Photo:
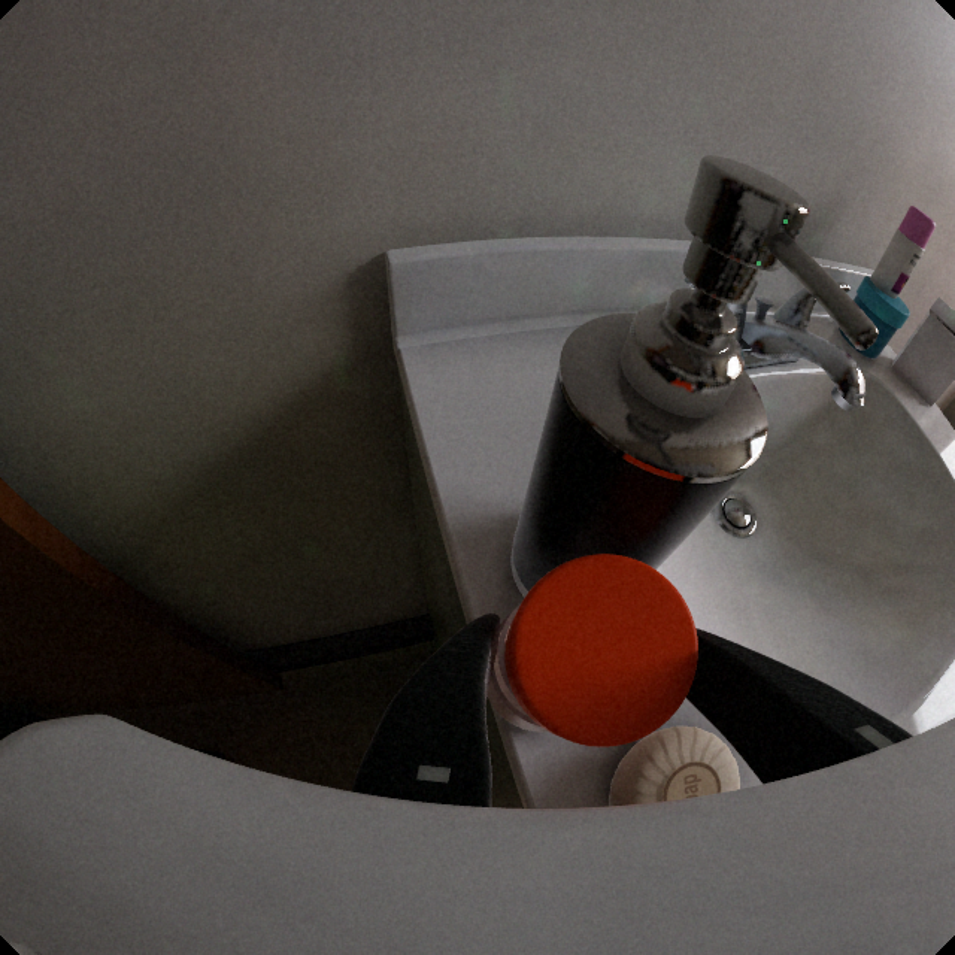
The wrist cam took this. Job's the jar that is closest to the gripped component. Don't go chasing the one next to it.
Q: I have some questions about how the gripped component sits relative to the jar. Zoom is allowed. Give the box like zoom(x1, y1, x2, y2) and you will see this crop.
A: zoom(430, 530, 700, 800)
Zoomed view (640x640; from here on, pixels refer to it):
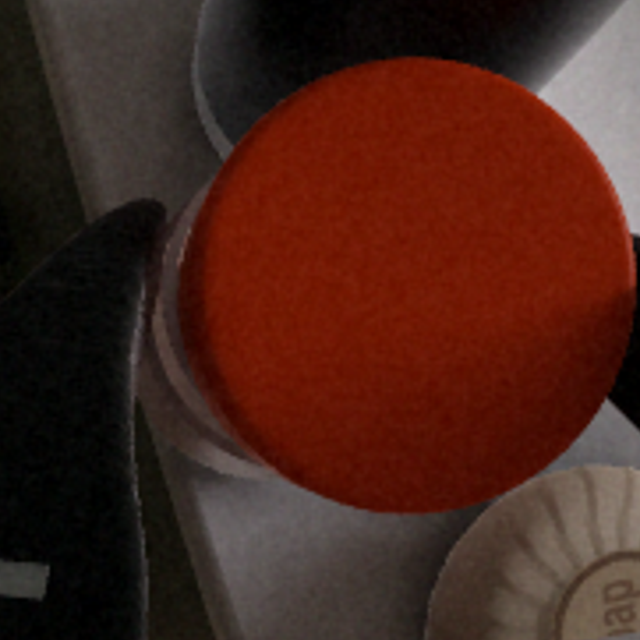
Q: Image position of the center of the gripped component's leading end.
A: (389, 294)
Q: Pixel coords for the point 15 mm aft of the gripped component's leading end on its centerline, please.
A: (422, 282)
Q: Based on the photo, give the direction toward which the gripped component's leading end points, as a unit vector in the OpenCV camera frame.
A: [-0.01, 0.46, 0.89]
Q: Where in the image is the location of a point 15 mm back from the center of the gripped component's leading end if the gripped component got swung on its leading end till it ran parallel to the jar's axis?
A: (426, 267)
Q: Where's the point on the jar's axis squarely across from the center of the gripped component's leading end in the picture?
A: (371, 250)
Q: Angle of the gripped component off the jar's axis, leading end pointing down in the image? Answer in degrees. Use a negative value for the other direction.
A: -7
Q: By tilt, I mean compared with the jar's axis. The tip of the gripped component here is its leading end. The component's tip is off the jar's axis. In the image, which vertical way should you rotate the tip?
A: Down
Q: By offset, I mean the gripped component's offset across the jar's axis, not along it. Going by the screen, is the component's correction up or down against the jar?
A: The correction is up on the screen.
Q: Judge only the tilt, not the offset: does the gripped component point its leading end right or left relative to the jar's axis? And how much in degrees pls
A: right, 2 deg
